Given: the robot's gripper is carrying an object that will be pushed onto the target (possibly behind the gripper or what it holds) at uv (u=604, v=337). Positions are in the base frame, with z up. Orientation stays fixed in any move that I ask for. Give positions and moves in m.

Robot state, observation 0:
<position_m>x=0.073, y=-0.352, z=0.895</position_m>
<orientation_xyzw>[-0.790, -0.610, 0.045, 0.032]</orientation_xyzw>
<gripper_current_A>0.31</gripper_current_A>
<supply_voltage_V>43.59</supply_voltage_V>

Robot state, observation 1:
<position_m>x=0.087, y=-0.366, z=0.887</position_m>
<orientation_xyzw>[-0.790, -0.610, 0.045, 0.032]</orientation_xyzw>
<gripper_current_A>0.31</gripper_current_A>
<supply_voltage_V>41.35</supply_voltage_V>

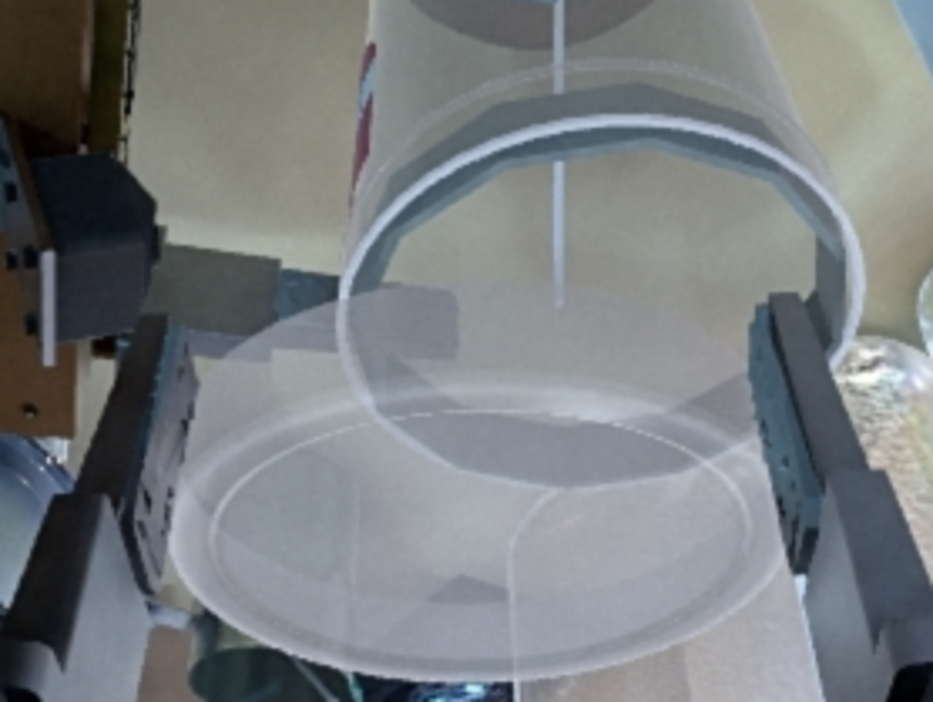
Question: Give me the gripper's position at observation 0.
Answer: x=0.073, y=-0.352, z=0.895

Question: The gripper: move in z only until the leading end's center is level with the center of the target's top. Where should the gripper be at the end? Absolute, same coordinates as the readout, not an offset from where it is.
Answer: x=0.087, y=-0.366, z=0.858

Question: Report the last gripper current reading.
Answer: 0.31 A
